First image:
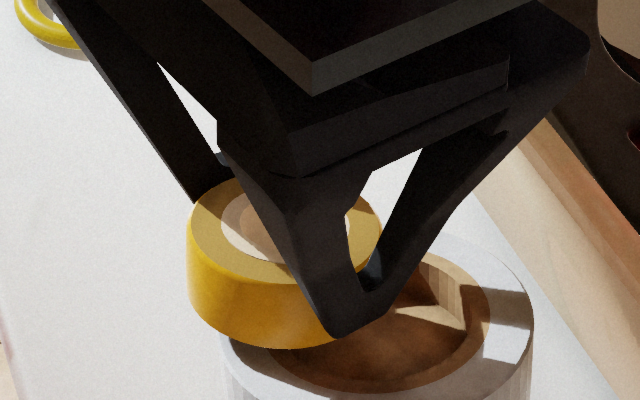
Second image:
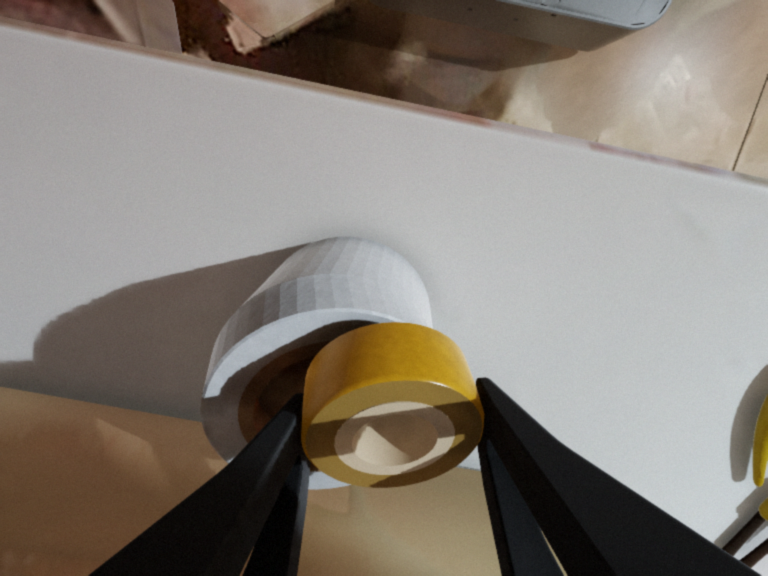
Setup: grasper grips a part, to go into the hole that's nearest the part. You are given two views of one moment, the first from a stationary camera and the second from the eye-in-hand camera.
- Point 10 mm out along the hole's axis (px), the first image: (372, 278)
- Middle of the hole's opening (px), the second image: (332, 412)
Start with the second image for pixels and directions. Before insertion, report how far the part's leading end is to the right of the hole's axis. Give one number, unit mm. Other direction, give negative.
16
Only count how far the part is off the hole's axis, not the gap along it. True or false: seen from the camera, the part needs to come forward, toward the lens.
False
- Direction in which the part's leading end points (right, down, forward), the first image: [-0.06, 0.81, 0.58]
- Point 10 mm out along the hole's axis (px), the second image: (335, 440)
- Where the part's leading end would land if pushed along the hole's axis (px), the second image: (383, 367)
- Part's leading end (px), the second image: (387, 380)
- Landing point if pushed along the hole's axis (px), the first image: (283, 305)
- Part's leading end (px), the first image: (281, 288)
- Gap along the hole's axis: 5 mm
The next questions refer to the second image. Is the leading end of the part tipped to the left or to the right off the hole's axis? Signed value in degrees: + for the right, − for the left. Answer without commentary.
6
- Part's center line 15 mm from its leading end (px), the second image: (393, 428)
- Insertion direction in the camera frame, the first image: [0.06, 0.83, 0.56]
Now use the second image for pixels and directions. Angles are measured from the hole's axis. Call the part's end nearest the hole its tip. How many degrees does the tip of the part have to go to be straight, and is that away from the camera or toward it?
5°, away from the camera
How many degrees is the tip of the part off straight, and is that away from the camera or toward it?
5°, toward the camera
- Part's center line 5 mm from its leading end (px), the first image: (282, 271)
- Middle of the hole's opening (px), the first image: (373, 313)
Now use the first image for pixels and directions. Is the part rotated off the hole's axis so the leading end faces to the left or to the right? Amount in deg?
Left, 7 deg
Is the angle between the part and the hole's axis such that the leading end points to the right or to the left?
Left
